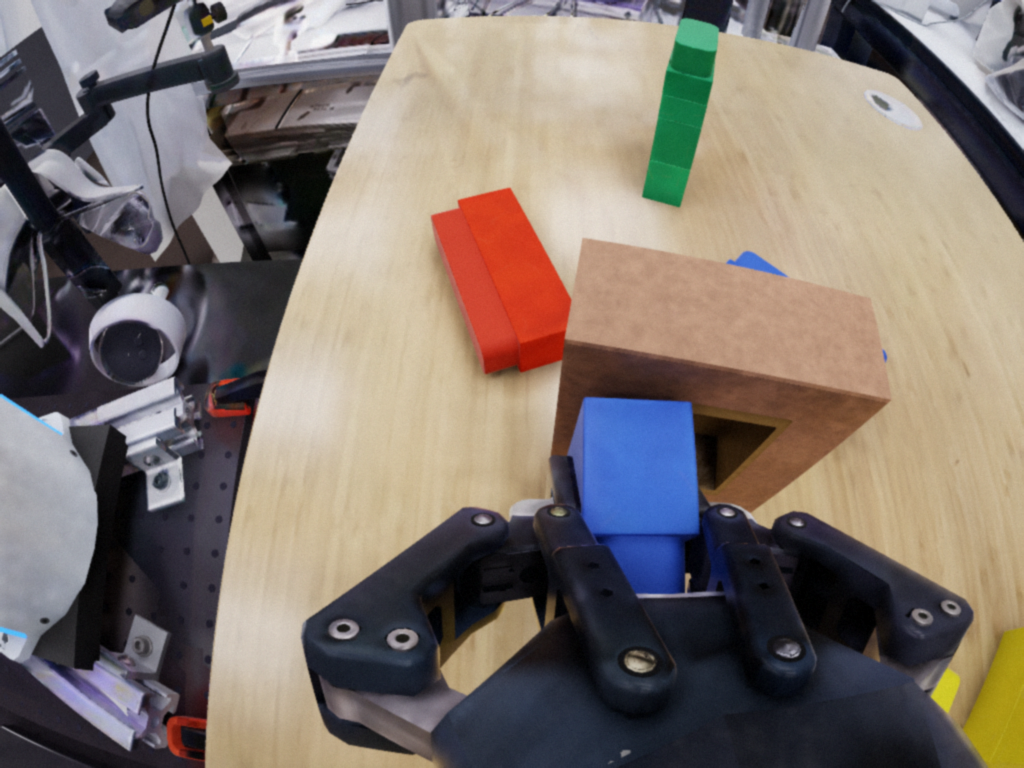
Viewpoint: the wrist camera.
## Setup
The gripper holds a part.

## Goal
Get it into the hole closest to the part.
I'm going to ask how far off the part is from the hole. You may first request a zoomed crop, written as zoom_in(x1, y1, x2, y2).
zoom_in(440, 200, 920, 680)
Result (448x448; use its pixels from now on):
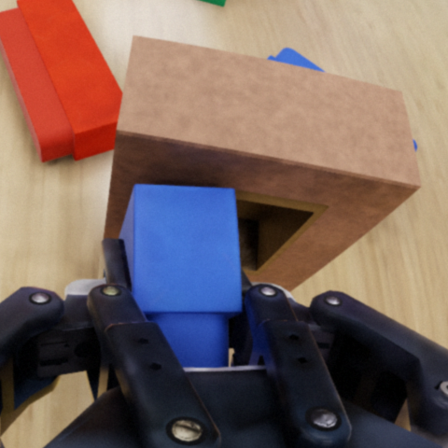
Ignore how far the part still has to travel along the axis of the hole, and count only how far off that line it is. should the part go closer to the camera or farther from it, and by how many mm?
farther from the camera, 22.2 mm
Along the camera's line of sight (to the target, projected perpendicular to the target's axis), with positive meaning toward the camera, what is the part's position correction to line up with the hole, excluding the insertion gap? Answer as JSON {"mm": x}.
{"mm": -22.2}
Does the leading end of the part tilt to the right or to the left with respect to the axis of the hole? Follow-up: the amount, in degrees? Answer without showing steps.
7° left
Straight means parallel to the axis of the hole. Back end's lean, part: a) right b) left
a
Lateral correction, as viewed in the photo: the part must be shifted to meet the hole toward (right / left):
Right
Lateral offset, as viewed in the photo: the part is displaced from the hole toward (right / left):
Left
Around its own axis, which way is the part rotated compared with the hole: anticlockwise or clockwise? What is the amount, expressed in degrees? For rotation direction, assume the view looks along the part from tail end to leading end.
1° clockwise
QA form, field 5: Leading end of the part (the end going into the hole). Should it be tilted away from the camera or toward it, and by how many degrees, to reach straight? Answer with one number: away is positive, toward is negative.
6°
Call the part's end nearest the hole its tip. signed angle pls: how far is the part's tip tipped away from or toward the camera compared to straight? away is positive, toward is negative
-6°
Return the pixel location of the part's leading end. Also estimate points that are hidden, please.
(167, 221)
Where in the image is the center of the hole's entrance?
(244, 240)
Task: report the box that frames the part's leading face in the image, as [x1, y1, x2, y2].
[116, 183, 235, 248]
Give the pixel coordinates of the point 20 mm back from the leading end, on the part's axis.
(168, 276)
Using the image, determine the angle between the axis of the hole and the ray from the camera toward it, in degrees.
67
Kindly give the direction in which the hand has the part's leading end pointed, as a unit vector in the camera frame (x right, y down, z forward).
[0.06, -0.90, 0.43]
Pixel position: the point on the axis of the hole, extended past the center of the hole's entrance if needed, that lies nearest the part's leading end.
(244, 251)
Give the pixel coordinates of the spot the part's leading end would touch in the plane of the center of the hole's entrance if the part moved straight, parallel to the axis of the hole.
(168, 210)
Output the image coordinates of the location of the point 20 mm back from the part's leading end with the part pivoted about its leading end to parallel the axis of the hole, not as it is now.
(160, 274)
